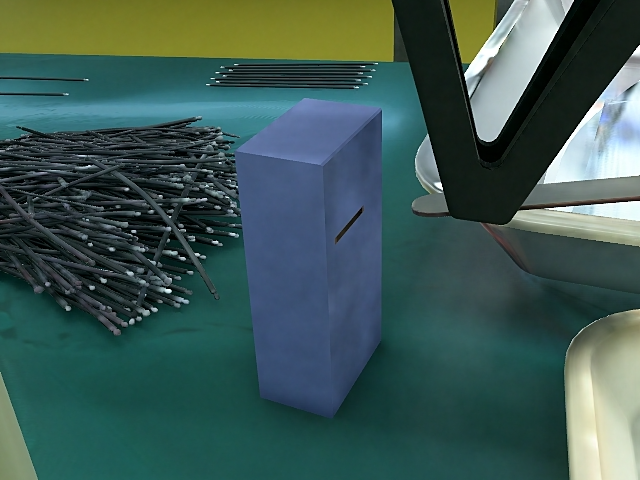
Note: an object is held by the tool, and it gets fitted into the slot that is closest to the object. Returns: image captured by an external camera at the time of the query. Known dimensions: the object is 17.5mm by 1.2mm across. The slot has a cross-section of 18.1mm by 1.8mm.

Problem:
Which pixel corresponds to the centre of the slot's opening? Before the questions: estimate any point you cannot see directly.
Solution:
(349, 224)
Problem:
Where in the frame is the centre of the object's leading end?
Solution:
(411, 206)
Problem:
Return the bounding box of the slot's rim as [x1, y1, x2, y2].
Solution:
[336, 206, 362, 242]
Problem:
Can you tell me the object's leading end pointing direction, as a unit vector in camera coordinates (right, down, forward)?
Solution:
[-0.98, 0.07, 0.20]
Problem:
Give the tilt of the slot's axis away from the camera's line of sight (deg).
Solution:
69.6°
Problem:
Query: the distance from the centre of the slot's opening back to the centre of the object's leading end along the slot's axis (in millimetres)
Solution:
17.1 mm
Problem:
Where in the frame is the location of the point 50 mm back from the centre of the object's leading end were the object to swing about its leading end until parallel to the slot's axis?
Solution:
(612, 242)
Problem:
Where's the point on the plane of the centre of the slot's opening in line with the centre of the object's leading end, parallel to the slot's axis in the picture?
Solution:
(351, 196)
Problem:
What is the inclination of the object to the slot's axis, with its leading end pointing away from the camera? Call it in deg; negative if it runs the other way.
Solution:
-11.0
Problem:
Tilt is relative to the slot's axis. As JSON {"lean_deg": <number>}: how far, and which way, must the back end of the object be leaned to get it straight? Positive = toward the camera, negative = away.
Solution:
{"lean_deg": 11.0}
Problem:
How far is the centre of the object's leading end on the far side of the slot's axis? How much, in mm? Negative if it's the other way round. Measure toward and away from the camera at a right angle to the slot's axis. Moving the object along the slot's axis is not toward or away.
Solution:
-2.4
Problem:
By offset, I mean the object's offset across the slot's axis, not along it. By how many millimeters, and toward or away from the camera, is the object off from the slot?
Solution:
2.4 mm toward the camera.
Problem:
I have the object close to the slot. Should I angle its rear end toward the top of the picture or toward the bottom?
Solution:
Bottom
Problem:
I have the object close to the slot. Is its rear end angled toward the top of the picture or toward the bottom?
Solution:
Top
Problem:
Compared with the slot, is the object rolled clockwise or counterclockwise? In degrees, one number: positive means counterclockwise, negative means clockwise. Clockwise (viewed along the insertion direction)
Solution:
-9.2
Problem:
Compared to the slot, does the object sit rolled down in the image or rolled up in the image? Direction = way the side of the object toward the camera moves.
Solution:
up
